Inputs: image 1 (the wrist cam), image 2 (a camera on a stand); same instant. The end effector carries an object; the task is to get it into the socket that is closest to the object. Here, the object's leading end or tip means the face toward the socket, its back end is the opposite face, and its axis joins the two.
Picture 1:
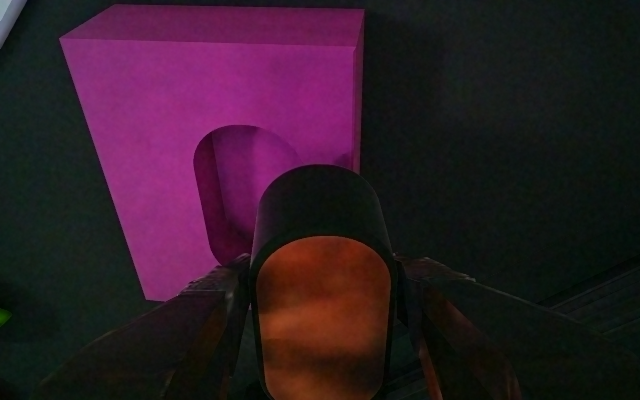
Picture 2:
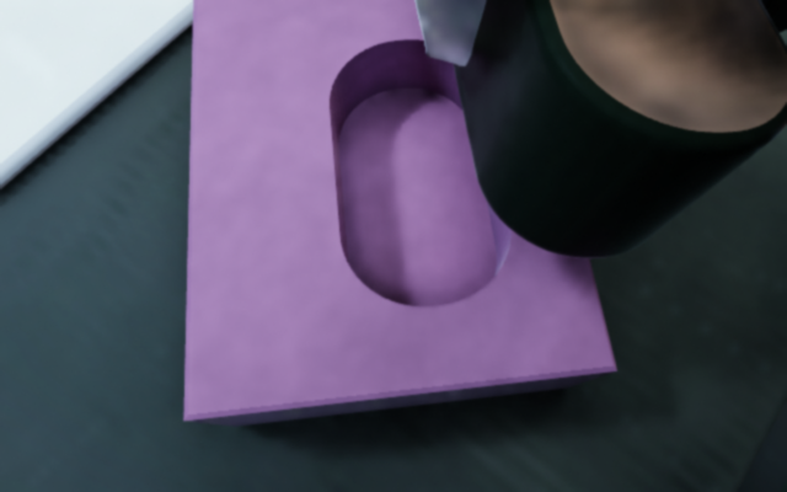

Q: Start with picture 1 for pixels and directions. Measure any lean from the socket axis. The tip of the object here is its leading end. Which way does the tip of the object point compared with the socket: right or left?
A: Left

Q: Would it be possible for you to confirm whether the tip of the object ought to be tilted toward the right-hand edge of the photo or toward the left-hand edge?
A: It ought to be tilted toward the right-hand edge.

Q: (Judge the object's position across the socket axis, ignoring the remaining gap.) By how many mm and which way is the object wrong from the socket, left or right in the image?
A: 25.3 mm right

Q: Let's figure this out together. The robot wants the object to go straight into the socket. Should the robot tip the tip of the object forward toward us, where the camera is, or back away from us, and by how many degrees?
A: Forward toward us, 8 degrees.

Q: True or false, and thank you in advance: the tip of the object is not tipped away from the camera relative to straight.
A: False
